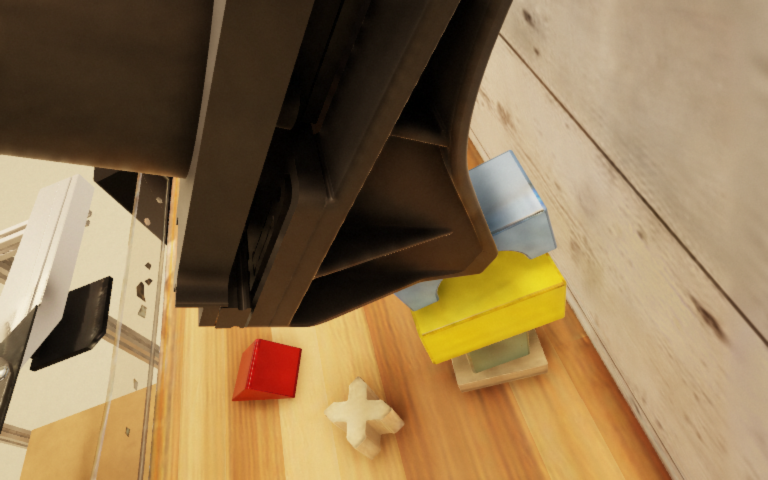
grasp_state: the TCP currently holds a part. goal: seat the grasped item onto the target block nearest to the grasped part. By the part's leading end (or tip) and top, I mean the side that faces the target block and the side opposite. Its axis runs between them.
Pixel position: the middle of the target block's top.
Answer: (478, 280)
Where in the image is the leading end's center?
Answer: (469, 251)
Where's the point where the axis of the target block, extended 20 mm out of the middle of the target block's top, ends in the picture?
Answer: (472, 252)
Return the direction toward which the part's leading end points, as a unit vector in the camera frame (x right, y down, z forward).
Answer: [0.42, 0.46, 0.78]
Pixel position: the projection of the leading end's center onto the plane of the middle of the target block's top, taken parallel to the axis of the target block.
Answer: (471, 260)
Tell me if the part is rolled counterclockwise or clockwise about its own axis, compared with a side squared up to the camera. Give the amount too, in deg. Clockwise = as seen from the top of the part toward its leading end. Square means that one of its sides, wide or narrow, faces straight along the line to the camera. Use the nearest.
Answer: 7° clockwise
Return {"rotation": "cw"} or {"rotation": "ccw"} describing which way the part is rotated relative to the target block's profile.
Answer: {"rotation": "cw"}
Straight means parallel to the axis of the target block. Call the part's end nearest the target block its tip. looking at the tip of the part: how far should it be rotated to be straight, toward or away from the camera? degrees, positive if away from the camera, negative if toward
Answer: -5°
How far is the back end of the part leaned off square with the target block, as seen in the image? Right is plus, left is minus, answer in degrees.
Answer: -9°
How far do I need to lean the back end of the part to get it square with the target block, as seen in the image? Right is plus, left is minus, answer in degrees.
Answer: 9°
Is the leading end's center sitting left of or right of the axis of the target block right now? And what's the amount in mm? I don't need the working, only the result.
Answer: 0.8 mm left
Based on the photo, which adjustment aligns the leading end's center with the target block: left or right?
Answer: right
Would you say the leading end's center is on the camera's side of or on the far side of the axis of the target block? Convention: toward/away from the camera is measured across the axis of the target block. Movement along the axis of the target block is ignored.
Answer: far side
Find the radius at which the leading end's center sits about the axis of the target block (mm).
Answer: 10.2
